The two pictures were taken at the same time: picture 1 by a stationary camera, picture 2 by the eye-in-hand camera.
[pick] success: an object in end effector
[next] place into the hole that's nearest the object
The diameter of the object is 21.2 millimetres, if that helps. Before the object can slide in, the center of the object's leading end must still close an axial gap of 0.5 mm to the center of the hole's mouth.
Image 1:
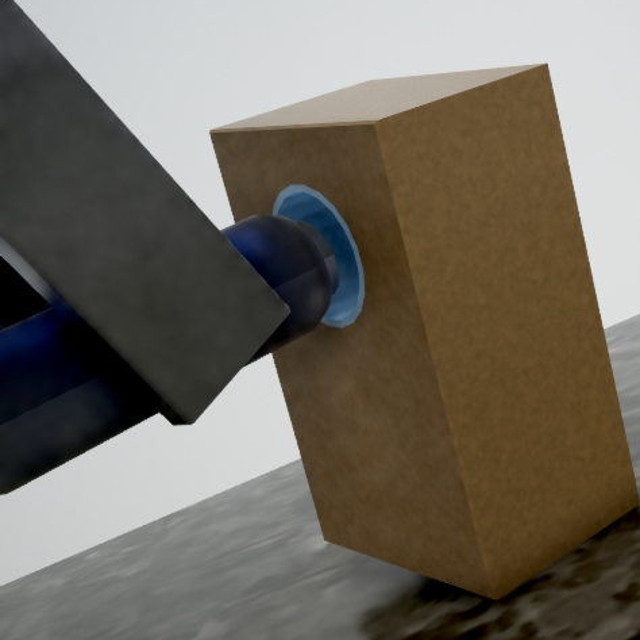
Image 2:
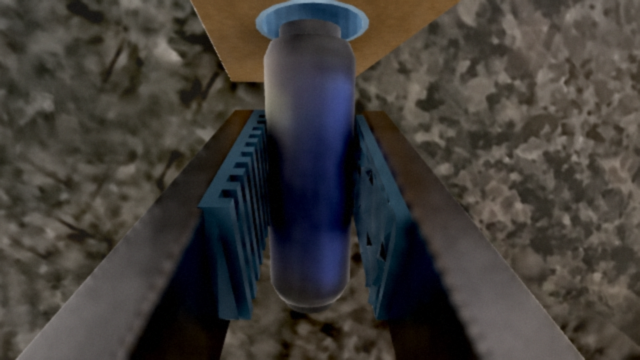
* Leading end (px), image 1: [312, 258]
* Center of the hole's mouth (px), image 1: [316, 256]
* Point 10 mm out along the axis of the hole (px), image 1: [267, 276]
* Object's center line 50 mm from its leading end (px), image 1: [43, 392]
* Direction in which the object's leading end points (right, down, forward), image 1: [0.70, -0.40, 0.60]
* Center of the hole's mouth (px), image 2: [312, 27]
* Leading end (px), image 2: [310, 30]
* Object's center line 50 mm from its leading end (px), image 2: [310, 236]
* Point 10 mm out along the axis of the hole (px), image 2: [313, 73]
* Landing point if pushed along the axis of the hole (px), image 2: [310, 27]
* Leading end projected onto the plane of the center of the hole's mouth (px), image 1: [315, 257]
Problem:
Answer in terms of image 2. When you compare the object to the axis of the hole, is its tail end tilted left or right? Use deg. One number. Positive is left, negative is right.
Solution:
1
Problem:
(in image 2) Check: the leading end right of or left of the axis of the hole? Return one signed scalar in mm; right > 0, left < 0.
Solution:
-1
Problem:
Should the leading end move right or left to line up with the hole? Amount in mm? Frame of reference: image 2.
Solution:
Right, 1 mm
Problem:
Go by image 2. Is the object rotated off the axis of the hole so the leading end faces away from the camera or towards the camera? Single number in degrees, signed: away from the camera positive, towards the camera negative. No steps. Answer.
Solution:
-4
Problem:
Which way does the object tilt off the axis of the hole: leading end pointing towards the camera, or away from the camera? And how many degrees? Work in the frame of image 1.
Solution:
Towards, 1°
